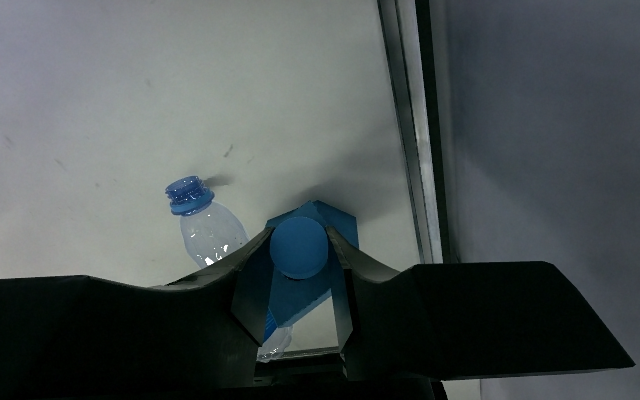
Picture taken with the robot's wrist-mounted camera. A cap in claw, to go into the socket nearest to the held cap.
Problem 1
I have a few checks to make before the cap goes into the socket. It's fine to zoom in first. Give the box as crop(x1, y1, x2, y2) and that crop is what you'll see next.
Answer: crop(280, 190, 440, 350)
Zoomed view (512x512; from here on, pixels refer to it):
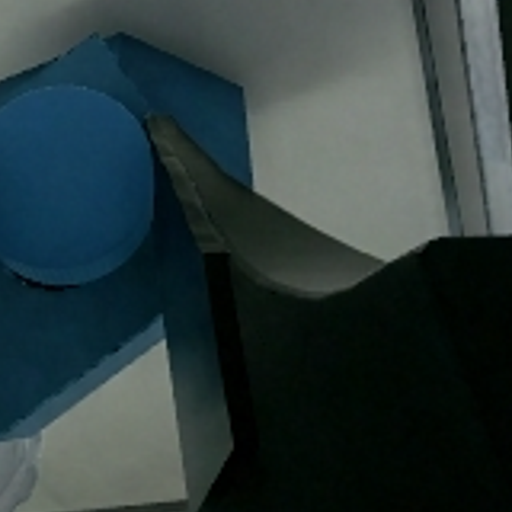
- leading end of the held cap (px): (66, 192)
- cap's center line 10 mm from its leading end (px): (60, 174)
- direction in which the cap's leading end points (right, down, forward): [0.03, 0.49, 0.87]
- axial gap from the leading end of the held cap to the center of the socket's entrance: 22 mm
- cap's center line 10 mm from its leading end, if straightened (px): (49, 178)
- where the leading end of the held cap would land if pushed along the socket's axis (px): (97, 217)
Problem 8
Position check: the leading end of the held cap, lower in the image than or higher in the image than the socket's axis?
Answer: lower
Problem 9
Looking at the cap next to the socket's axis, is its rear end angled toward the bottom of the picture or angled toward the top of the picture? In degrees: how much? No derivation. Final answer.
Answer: up, 3 deg
